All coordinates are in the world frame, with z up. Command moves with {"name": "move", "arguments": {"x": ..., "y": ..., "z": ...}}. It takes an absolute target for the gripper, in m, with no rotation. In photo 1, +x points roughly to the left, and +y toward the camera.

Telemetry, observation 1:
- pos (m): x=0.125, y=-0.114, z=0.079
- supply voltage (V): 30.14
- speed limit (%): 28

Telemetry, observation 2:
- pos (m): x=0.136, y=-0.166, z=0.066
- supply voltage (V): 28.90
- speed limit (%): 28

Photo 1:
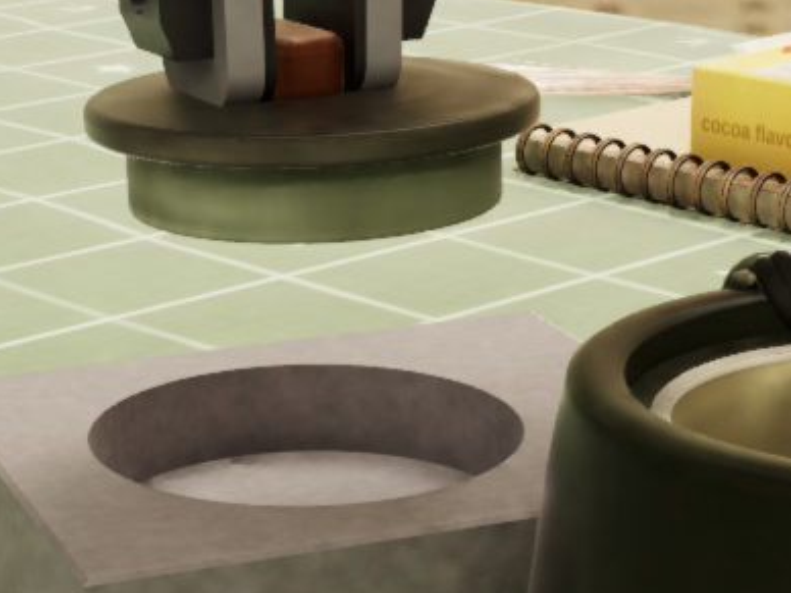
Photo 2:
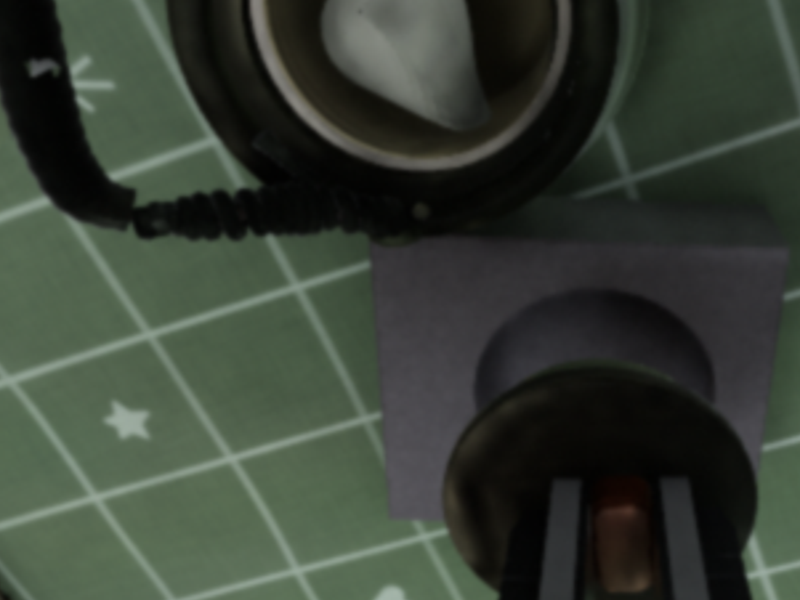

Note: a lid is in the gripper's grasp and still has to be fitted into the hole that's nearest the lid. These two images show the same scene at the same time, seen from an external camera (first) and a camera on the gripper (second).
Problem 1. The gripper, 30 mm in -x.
{"name": "move", "arguments": {"x": 0.106, "y": -0.166, "z": 0.066}}
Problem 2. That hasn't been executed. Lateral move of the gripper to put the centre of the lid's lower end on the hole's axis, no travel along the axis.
{"name": "move", "arguments": {"x": 0.138, "y": -0.174, "z": 0.066}}
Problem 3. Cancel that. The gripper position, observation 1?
x=0.125, y=-0.114, z=0.079
